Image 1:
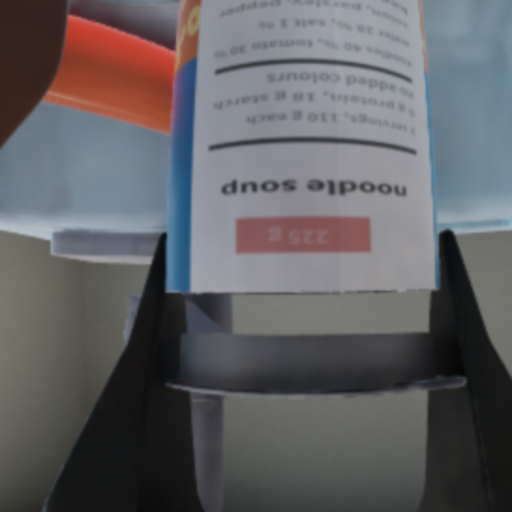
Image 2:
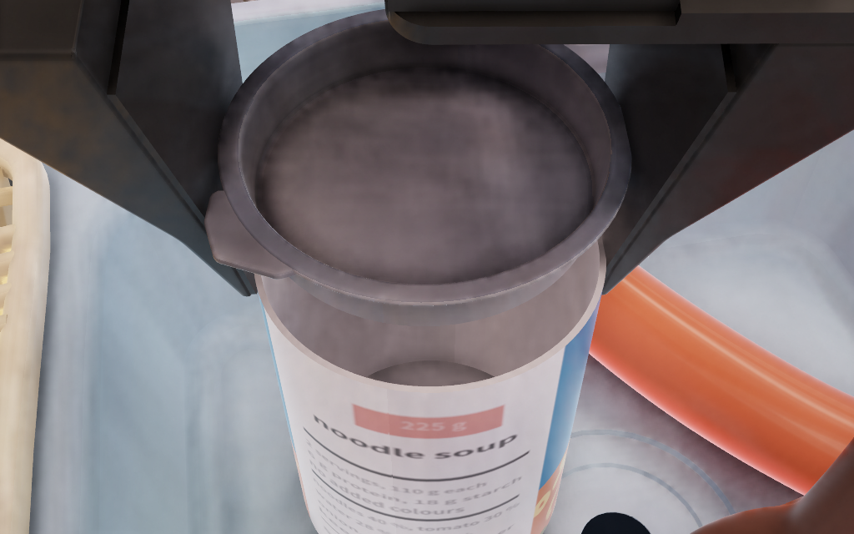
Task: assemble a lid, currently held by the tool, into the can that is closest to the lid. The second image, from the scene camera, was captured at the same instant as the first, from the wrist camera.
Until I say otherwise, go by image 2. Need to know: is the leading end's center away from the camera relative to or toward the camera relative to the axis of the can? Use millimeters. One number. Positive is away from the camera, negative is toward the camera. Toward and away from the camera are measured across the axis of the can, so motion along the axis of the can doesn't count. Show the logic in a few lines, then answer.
Image 2: leading end at [425, 182], can at [430, 245]
Image 1: leading end at [307, 336], can at [303, 293]
Let g be the gap along the axis, d the offset away from image 2's camera, and s the offset to the right in image 2
s ≈ -0.8 mm
In image 2 it looks 10.8 mm out along the axis: 0.68 g + 0.73 d = 10.8
In image 1 it looks 10.4 mm out along the axis: 1.0 g + 0.01 d = 10.4
Solving: g = 10.3 mm, d = 5.2 mm
=> 5.2

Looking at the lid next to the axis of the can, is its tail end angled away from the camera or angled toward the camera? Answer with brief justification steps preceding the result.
If it were straight, the lid would be seen about 47° from end-on
It's seen about 42° from end-on
Its tail end leans 47 - 42 = 5° toward the camera, so its leading end points away from the camera
=> Toward

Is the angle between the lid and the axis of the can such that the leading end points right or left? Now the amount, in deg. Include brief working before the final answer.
Leading end at [425, 182]
10 mm back along its center line: [424, 141]
If it were straight, that would be at [424, 137]
The difference has a component of 0.2 px right
At about 6.13 px/mm, that's 0.2 / 6.13 = 0.0 mm
Its tail end leans asin(0.0 / 10) = 0° that way
=> 0°

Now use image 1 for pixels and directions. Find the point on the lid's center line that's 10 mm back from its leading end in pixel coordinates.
[307, 378]

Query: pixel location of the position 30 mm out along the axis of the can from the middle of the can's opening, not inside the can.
[305, 421]

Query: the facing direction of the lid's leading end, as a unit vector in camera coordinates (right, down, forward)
[-0.02, -0.94, 0.35]

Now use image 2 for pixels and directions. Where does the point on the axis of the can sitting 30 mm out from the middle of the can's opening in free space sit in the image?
[429, 109]

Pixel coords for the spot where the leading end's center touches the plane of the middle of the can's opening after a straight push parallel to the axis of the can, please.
[425, 224]

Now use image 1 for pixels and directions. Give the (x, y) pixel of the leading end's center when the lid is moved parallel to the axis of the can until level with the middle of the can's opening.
[306, 293]
